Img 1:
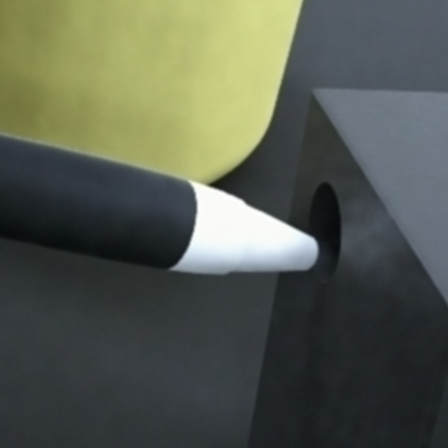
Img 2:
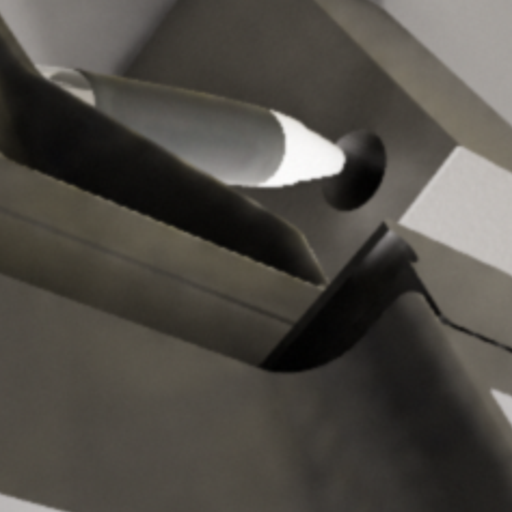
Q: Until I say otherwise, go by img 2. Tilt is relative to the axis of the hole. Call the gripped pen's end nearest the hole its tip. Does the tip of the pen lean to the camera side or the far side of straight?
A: It leans to the far side, by 14°.

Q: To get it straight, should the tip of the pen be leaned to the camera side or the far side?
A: Lean it 14° to the camera side.

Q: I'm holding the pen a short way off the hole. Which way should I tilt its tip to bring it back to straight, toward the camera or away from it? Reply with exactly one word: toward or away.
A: toward

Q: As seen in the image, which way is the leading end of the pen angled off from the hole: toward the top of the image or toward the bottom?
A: top

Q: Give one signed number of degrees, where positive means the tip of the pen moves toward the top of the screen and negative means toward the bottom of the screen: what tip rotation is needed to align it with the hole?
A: -10

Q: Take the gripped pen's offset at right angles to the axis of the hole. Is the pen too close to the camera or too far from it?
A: Too far

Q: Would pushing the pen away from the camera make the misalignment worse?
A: Yes
